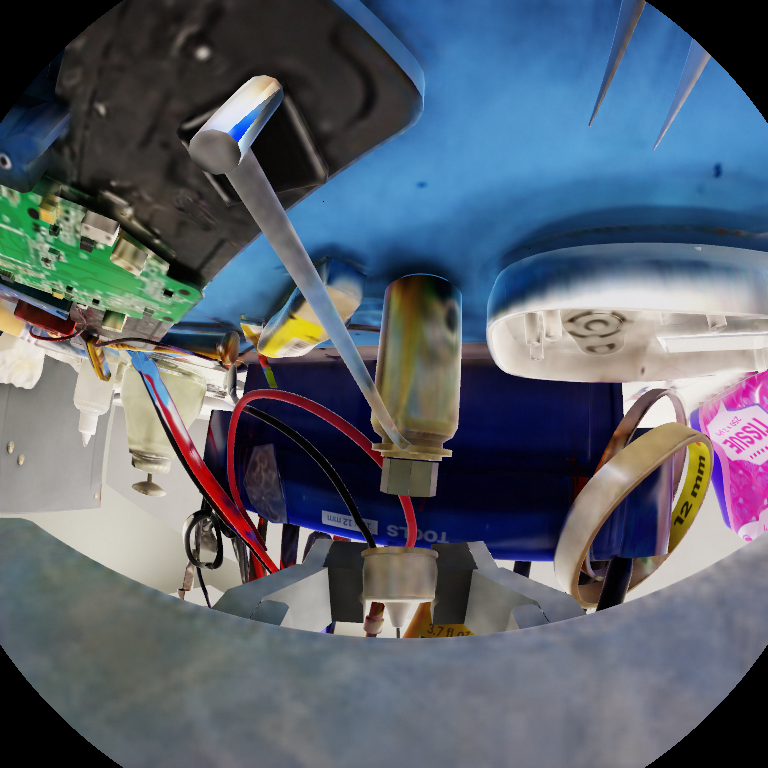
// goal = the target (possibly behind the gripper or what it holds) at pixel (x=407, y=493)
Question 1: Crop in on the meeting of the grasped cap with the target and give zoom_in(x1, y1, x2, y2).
zoom_in(320, 420, 540, 640)
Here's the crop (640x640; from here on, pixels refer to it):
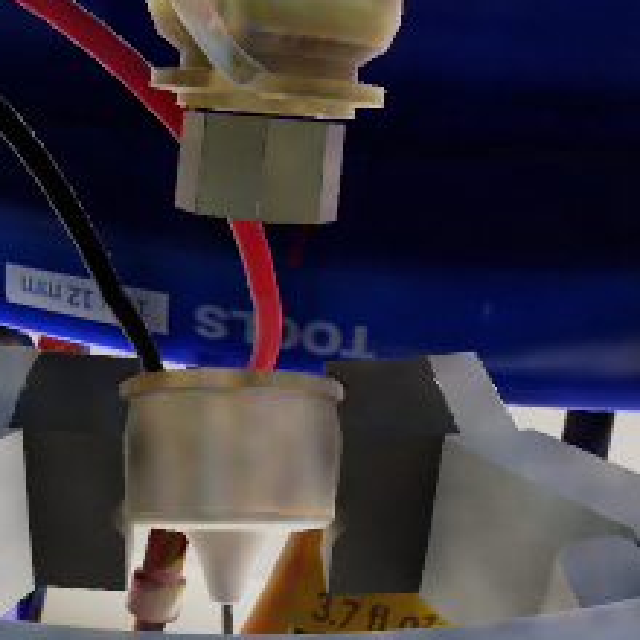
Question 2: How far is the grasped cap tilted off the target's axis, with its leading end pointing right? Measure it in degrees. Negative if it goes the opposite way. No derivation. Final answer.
-5
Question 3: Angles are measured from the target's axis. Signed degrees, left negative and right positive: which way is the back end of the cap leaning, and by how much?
+5°
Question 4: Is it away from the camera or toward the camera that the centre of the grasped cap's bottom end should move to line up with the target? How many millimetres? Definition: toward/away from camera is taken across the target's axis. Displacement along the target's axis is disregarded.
Can't tell exactly from this view: somewhere between 7.0 mm toward and 5.0 mm away. I'd look again from closer, or from another side.
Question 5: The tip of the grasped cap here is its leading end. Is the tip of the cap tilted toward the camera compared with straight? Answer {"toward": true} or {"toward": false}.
{"toward": false}
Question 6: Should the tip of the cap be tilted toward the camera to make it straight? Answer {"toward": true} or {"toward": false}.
{"toward": true}
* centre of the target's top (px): (255, 213)
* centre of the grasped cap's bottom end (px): (232, 391)
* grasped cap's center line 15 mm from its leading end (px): (227, 555)
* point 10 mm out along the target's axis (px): (243, 326)
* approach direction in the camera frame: [0.10, -0.97, 0.24]
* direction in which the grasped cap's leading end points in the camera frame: [0.04, -0.75, 0.67]
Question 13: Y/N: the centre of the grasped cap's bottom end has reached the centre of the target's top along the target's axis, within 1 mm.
no
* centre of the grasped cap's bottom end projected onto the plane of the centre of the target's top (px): (251, 211)
